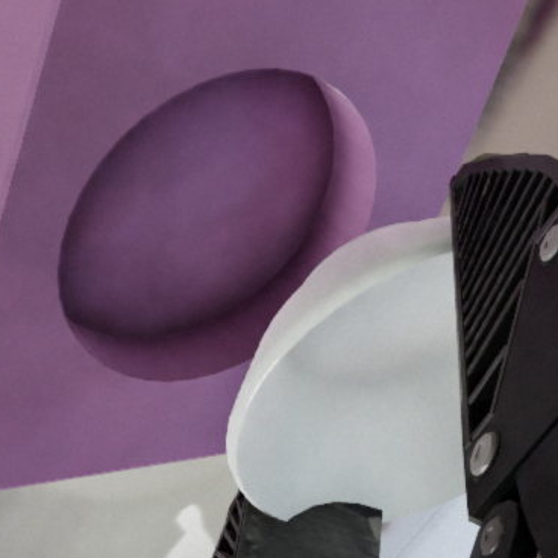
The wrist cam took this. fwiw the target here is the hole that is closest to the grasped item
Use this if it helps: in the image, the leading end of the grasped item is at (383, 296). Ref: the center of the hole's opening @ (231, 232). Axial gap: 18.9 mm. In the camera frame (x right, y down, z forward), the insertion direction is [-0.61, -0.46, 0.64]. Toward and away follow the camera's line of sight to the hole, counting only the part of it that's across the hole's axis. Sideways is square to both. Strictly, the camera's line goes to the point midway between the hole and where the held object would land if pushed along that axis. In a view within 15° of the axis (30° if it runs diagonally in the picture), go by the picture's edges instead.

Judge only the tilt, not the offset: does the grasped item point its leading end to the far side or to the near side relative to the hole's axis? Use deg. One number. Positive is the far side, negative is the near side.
1
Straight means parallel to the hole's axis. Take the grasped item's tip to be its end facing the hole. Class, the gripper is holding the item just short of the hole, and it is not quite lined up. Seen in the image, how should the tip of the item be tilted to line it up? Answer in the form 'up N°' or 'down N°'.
down 15°
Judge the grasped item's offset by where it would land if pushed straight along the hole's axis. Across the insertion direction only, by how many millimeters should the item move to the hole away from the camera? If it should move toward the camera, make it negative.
-20.1 mm
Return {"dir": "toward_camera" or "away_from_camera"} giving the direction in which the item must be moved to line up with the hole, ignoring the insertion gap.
{"dir": "toward_camera"}
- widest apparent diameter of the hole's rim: 364 px
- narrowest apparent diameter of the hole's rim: 258 px
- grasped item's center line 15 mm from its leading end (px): (417, 357)
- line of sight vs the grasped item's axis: 52°
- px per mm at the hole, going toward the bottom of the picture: 5.7
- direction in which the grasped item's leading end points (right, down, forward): [-0.40, -0.62, 0.67]
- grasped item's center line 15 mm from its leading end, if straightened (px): (435, 342)
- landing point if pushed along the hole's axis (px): (325, 243)
